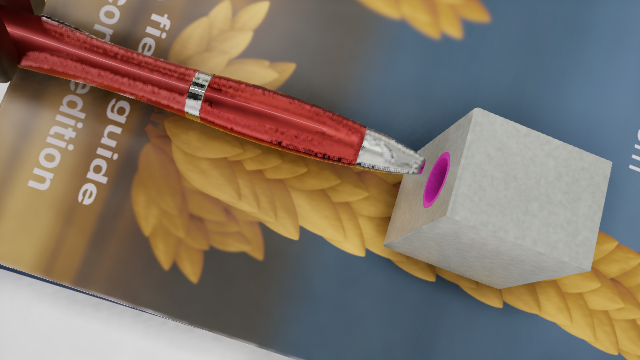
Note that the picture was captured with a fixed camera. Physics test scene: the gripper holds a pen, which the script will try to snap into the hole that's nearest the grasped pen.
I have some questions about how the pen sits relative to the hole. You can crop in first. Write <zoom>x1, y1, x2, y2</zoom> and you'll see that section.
<zoom>280, 70, 510, 300</zoom>
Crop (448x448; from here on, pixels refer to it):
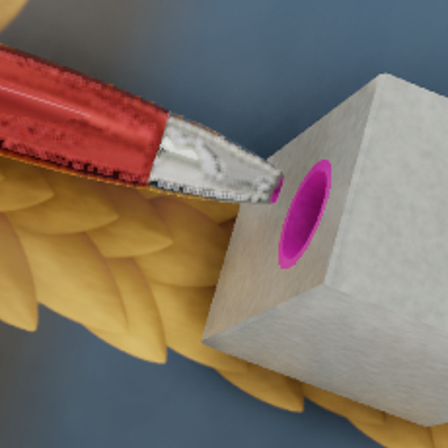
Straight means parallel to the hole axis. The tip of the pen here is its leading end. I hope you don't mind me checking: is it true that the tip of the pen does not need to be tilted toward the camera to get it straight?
Yes
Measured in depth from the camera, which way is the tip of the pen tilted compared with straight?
Toward the camera
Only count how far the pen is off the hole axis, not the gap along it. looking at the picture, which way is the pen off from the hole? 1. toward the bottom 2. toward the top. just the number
2
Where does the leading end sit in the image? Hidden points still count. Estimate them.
(279, 188)
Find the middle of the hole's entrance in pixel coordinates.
(304, 214)
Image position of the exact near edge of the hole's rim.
(317, 219)
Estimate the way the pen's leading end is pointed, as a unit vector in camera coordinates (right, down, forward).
[0.95, 0.31, -0.04]
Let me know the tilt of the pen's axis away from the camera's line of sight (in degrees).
85°
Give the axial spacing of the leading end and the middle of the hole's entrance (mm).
3.1 mm
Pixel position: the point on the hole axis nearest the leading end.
(280, 204)
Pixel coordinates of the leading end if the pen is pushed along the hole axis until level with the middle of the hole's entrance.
(303, 197)
